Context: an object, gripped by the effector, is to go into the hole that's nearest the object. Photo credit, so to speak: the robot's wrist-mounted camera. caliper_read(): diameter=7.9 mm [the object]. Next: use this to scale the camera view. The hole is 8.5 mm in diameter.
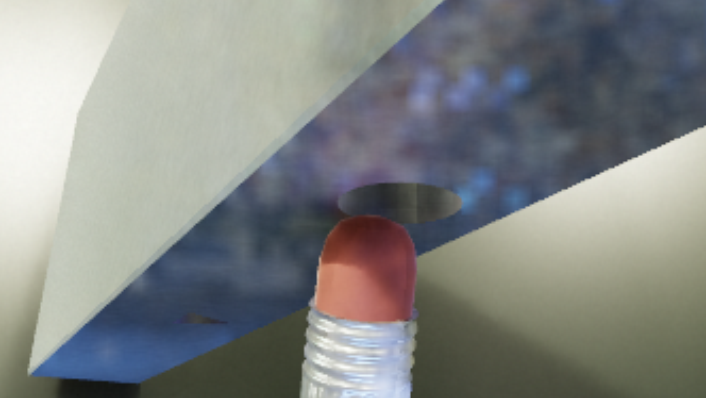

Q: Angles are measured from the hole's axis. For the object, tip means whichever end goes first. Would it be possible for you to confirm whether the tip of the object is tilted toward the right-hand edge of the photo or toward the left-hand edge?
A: It is tilted toward the right-hand edge.
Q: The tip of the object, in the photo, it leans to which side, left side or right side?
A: right
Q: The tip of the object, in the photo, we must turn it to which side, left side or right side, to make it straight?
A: left
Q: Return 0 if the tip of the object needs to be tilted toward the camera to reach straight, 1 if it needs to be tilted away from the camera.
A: 1
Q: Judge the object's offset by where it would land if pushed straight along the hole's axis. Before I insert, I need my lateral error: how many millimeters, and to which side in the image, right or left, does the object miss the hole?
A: 1.8 mm, left
